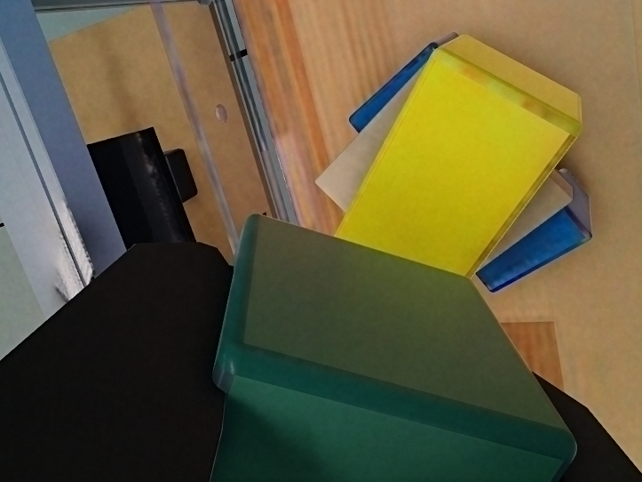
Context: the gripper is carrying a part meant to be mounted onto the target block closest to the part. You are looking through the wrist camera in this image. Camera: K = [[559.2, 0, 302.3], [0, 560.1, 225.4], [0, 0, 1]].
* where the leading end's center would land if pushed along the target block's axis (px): (405, 219)
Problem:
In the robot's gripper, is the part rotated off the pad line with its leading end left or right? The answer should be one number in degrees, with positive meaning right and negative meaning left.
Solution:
0
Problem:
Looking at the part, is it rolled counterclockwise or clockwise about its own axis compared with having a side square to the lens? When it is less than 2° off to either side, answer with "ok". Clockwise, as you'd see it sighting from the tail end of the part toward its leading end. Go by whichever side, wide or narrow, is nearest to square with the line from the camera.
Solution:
clockwise
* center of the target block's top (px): (420, 224)
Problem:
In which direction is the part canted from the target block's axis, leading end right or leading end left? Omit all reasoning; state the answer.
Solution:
left
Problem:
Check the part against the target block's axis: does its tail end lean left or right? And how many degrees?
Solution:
right, 25°
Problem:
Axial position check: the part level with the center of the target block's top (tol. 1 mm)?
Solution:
no
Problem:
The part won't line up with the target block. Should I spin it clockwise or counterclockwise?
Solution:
Spin it 6° clockwise.
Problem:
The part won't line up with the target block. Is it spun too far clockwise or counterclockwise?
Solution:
It's spun 6° too far counterclockwise.
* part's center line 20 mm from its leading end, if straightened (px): (254, 444)
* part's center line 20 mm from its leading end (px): (337, 451)
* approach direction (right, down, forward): [0.40, -0.37, 0.84]
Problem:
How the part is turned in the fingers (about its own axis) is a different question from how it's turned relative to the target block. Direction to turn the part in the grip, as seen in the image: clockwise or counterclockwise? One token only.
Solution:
clockwise
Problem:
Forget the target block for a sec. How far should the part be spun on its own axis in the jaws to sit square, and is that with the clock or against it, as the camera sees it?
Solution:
3 degrees with the clock
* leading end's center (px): (325, 338)
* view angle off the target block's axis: 26°
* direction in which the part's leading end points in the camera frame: [-0.02, -0.37, 0.93]
